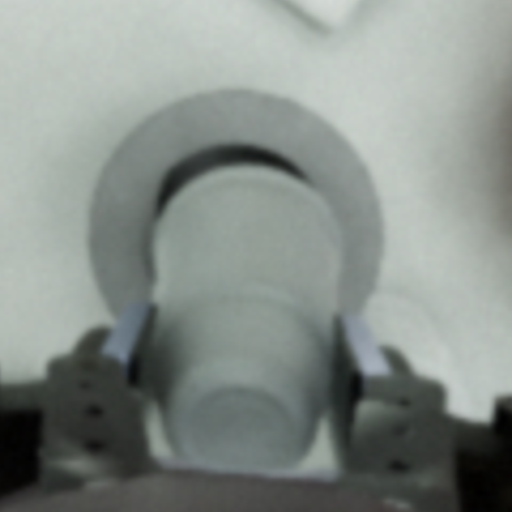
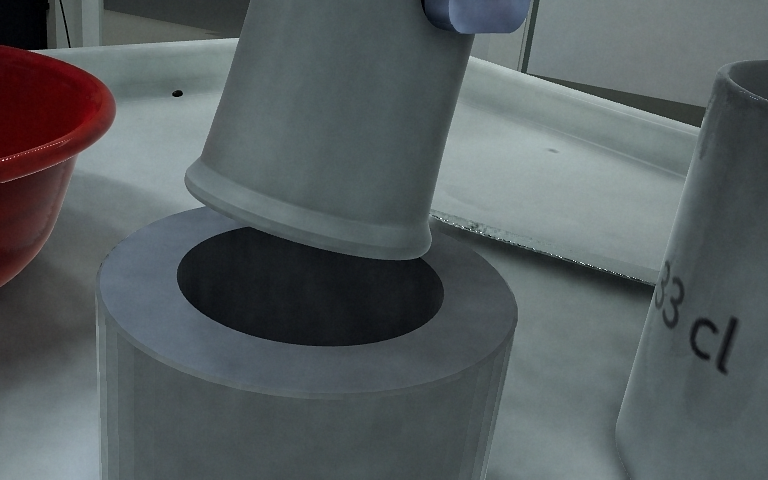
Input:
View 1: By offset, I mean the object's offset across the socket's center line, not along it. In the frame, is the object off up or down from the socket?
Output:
down

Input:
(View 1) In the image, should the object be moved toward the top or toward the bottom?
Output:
Top

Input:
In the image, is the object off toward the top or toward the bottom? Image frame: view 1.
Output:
Bottom

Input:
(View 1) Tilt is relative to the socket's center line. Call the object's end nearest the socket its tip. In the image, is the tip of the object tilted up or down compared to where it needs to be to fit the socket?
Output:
up

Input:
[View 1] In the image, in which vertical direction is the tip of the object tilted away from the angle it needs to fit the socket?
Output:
Up

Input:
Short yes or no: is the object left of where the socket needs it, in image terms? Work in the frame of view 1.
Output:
No
